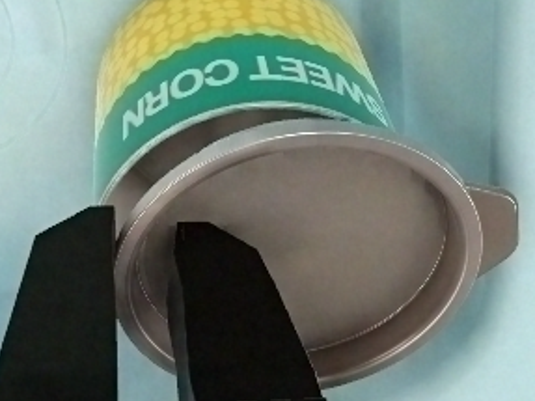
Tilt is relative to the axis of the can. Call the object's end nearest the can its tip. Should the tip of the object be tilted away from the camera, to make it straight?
Yes

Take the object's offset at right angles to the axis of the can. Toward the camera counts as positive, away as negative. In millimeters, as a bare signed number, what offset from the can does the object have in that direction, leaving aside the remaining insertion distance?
3.2

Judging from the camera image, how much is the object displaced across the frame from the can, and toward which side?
5.5 mm toward the right
